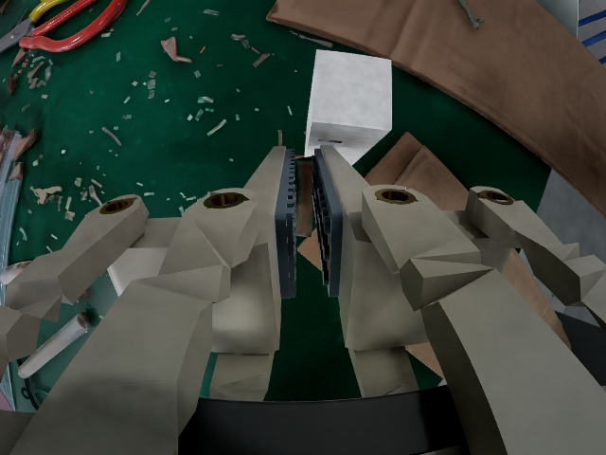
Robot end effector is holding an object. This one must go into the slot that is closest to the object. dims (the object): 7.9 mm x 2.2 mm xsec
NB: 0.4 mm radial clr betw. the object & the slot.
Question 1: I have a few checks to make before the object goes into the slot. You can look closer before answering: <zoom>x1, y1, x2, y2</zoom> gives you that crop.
<zoom>220, 120, 350, 250</zoom>
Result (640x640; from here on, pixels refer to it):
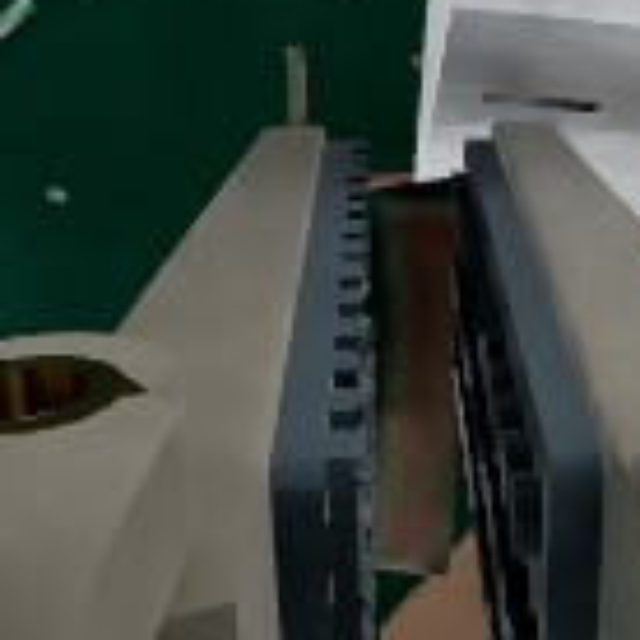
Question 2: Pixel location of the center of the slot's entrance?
(541, 102)
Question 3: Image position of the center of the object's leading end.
(429, 174)
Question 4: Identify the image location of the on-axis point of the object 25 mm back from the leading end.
(403, 509)
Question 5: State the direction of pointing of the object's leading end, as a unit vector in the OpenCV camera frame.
[0.08, -1.00, -0.04]
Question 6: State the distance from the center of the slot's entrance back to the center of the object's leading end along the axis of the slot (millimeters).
5.6 mm
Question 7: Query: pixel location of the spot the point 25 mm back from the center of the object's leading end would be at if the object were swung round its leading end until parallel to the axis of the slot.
(404, 509)
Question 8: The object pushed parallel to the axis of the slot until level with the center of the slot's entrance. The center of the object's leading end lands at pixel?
(434, 102)
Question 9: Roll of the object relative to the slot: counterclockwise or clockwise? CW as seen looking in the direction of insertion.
Counterclockwise
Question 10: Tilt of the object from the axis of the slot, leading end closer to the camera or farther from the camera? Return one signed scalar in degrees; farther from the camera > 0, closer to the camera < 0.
0
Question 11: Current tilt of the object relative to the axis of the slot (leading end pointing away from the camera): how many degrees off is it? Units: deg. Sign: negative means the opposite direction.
0
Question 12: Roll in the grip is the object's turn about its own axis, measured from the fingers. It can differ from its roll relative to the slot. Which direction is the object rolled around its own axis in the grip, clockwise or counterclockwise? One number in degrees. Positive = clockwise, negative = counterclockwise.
-15
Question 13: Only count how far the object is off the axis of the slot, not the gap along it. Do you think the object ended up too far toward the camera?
No
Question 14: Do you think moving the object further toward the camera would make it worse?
No
